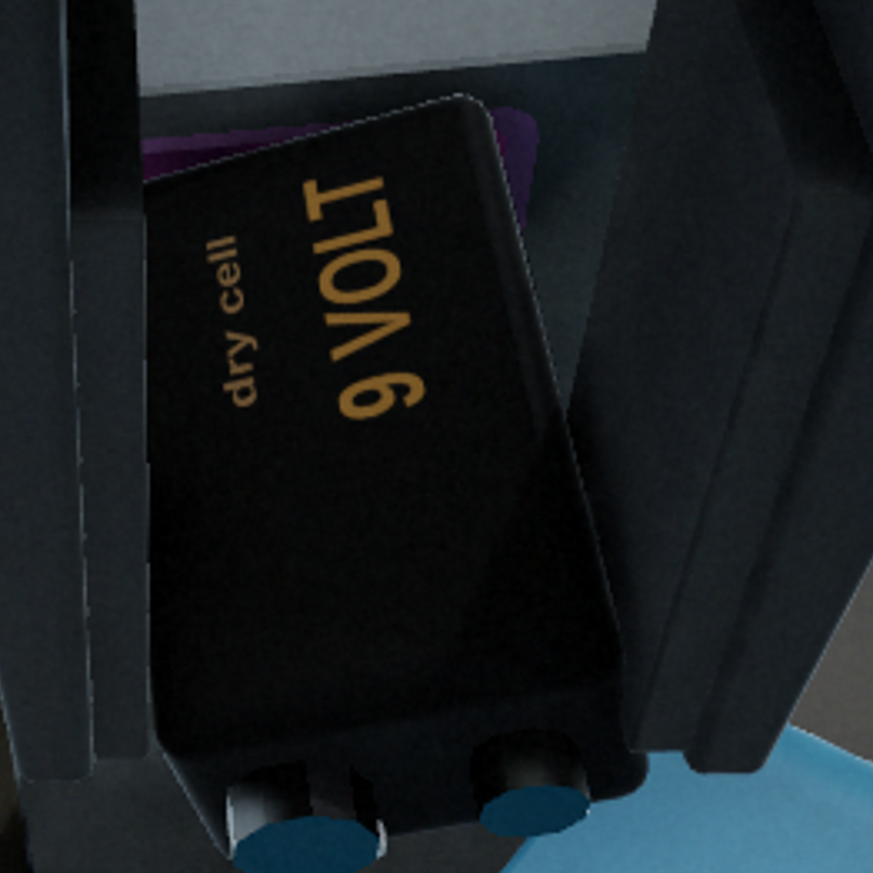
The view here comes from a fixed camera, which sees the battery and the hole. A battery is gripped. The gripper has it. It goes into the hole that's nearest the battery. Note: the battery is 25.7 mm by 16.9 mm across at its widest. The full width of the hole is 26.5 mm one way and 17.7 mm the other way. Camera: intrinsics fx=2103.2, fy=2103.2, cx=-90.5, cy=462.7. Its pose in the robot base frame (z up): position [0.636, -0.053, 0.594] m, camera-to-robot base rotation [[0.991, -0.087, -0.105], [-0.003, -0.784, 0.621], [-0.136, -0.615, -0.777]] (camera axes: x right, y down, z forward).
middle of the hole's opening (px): [306, 231]
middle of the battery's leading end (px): [313, 212]
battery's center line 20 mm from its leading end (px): [351, 437]
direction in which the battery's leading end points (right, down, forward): [0.00, -0.79, 0.62]
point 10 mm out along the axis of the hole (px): [323, 338]
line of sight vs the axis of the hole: 46 degrees
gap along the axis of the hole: 0.6 mm
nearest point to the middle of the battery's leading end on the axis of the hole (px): [307, 237]
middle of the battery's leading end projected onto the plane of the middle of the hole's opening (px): [312, 206]
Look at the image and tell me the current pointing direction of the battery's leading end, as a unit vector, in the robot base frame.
[0.00, 1.00, 0.00]
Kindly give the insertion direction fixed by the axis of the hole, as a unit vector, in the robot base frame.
[0.00, 1.00, 0.00]
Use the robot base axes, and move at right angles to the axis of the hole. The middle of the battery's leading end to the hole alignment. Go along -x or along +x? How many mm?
0.5 mm -x
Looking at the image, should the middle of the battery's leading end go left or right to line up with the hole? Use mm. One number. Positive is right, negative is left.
-0.8
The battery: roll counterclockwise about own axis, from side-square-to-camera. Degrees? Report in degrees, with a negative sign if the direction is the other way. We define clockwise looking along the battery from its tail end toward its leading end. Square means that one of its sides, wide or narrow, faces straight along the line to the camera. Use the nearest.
6
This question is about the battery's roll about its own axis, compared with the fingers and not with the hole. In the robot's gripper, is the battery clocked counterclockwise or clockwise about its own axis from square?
counterclockwise
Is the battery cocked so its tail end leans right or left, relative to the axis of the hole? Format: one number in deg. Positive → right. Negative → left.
0
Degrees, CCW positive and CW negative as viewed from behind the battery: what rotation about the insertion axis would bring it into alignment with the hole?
-15°
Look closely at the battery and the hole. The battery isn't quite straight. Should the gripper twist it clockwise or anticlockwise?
clockwise
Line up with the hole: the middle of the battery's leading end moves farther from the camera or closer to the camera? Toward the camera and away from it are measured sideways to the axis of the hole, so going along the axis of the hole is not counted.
farther
